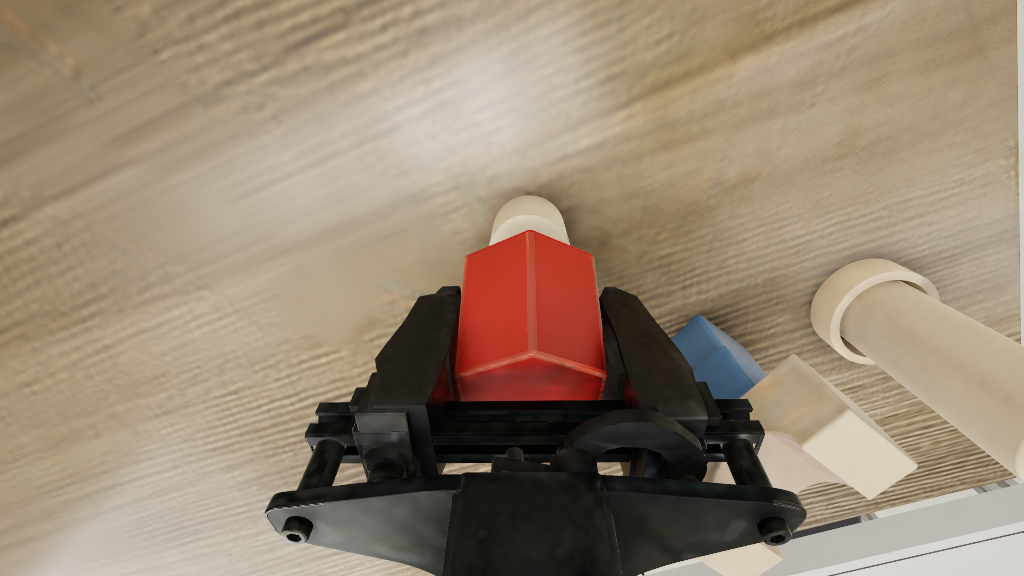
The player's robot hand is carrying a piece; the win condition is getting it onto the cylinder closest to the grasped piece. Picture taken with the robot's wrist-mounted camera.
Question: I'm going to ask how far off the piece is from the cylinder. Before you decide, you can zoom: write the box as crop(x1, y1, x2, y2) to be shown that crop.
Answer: crop(380, 120, 650, 390)
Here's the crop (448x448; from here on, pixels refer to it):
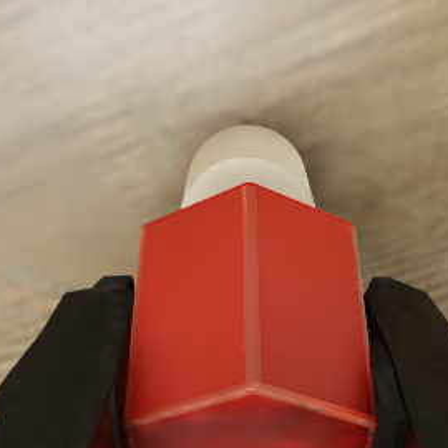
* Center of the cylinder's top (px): [247, 223]
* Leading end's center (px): [247, 259]
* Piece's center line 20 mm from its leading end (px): [249, 350]
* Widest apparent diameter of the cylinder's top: 138 px
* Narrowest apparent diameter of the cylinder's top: 129 px
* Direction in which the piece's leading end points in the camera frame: [0.01, -0.80, 0.59]
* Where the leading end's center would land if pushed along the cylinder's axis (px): [247, 230]
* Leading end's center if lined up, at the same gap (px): [248, 252]
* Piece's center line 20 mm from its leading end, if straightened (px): [248, 304]

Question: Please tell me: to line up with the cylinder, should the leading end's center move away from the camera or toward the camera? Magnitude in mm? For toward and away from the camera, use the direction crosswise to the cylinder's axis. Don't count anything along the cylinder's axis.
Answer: Toward, 1.5 mm

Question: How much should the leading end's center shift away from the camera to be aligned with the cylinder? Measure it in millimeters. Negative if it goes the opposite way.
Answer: -1.5

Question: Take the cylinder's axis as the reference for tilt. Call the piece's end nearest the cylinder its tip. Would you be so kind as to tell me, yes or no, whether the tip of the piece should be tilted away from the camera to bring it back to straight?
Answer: Yes

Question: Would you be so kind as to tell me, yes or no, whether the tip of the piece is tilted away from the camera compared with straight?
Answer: No
